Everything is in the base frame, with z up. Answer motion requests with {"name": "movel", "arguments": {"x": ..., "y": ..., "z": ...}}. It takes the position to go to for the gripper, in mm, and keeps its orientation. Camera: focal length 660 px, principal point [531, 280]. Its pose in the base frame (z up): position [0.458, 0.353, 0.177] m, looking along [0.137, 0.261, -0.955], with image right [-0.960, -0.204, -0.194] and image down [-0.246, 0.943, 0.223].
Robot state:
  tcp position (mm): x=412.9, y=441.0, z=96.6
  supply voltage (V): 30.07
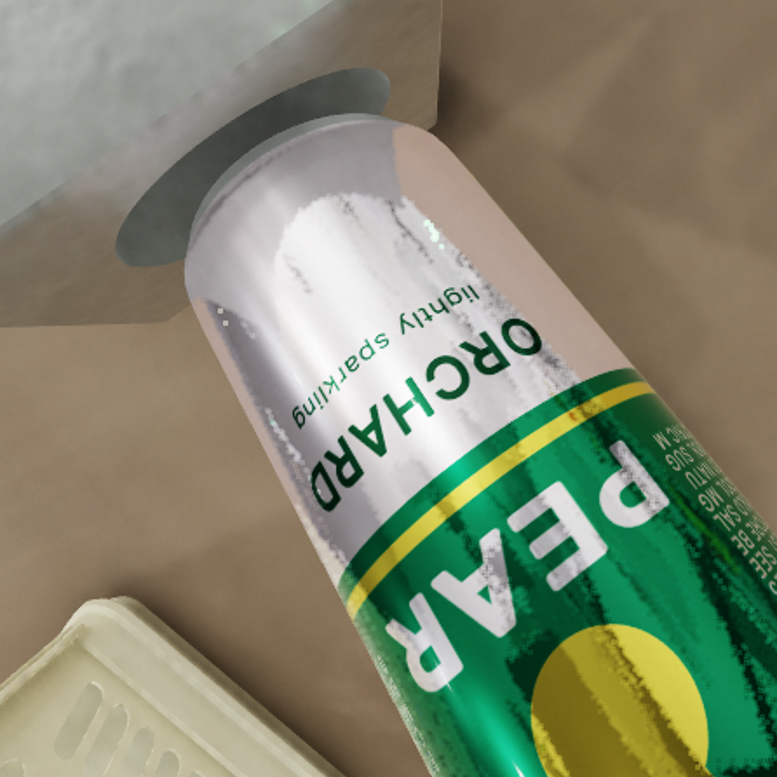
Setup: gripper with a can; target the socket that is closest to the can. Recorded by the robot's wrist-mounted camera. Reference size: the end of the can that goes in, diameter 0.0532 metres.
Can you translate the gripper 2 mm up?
{"name": "movel", "arguments": {"x": 412.9, "y": 441.0, "z": 98.6}}

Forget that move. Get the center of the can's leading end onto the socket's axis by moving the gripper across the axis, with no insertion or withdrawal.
{"name": "movel", "arguments": {"x": 414.6, "y": 443.1, "z": 97.4}}
